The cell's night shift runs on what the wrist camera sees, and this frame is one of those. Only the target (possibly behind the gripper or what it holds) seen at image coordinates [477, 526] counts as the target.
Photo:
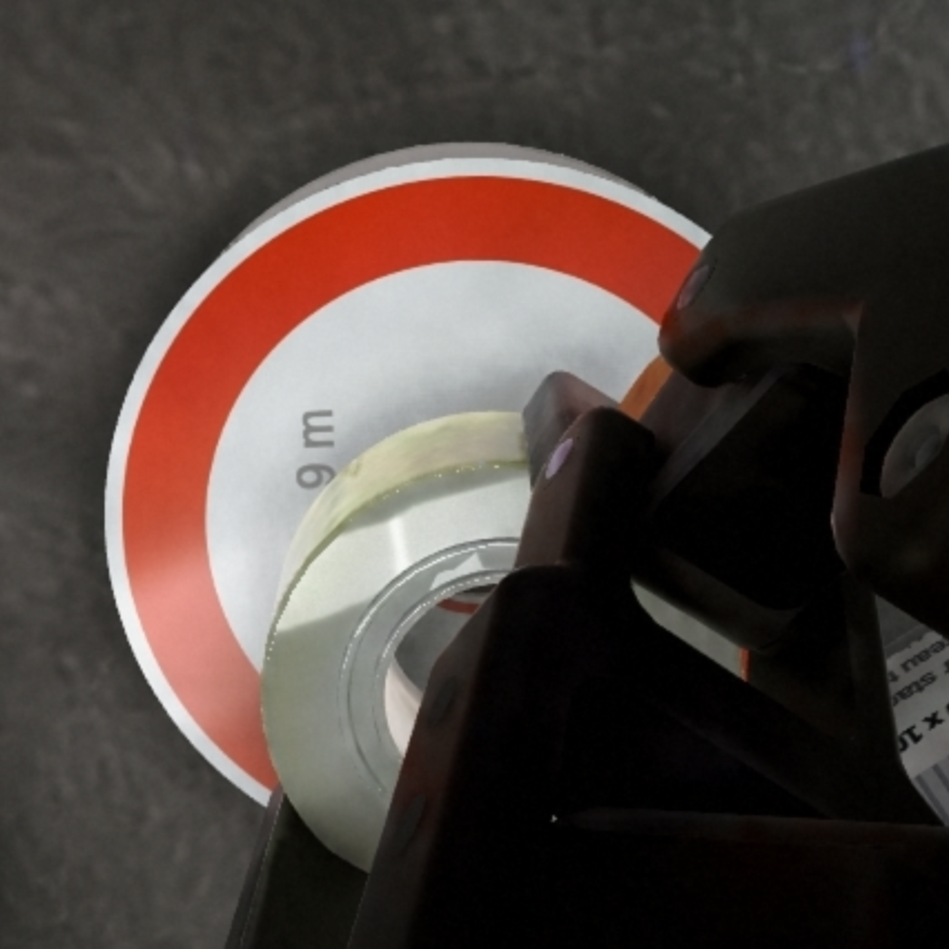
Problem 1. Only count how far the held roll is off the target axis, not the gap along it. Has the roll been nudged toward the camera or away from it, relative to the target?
Away from it
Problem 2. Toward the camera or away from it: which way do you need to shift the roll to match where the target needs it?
Toward
